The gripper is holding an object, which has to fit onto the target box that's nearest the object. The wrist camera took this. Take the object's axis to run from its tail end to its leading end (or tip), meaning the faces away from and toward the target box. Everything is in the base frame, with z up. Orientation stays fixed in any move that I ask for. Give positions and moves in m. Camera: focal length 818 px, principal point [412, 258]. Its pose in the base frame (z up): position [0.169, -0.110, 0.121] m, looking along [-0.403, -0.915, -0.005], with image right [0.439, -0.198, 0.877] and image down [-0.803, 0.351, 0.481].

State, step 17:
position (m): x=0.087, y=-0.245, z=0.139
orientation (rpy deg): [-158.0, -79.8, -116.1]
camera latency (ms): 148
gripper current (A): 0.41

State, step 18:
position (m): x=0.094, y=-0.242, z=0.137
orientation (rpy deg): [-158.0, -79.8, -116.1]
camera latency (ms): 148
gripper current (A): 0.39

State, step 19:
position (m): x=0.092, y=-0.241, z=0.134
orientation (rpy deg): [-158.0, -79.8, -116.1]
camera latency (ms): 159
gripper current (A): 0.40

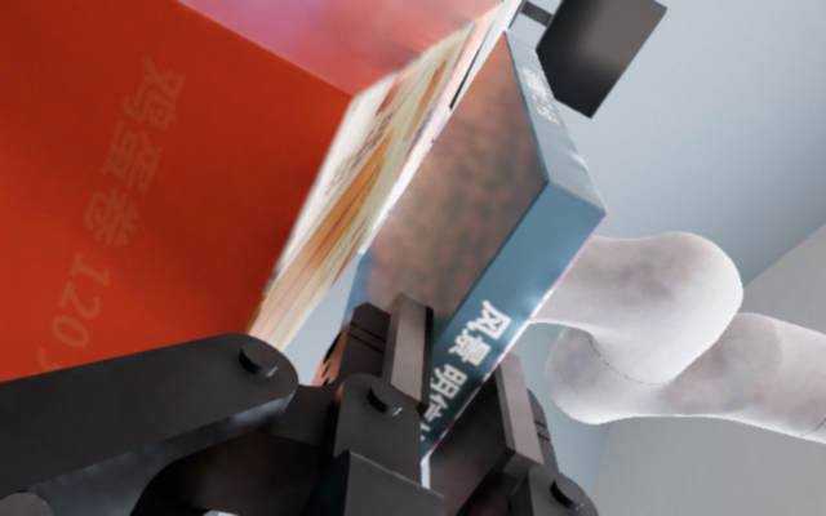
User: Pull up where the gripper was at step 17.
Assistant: x=0.087, y=-0.245, z=0.139
